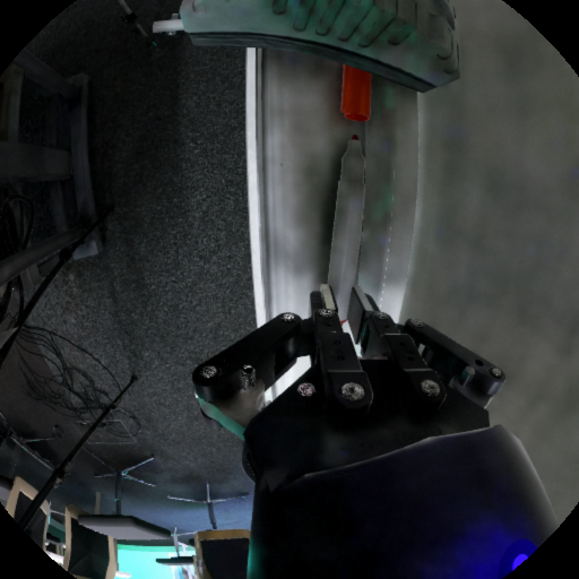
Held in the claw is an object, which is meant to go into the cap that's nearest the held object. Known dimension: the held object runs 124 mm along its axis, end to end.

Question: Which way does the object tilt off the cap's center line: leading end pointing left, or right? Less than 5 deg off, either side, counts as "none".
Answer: none
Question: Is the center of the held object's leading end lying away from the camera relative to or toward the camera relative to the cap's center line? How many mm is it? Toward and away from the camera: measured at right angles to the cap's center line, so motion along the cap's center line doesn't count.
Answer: Hard to tell from this view: probably between 5.0 mm toward and 5.0 mm away. I'd look again from closer, or from another side.
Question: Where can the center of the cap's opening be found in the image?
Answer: (357, 117)
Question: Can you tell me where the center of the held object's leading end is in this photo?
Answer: (355, 134)
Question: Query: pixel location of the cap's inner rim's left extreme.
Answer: (345, 115)
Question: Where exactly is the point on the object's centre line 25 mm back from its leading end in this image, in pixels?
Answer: (352, 174)
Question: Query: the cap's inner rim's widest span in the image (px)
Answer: 23
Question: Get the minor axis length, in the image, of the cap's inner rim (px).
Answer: 7
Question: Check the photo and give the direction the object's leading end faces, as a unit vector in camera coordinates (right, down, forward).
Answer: [0.06, -0.93, -0.37]
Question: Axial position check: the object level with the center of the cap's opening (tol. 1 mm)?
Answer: No
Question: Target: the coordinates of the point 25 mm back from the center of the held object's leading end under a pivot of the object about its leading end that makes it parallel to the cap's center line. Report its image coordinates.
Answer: (351, 173)
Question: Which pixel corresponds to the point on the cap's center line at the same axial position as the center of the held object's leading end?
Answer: (355, 135)
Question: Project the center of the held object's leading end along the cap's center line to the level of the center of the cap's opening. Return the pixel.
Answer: (356, 116)
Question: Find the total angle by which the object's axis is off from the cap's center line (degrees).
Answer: 1
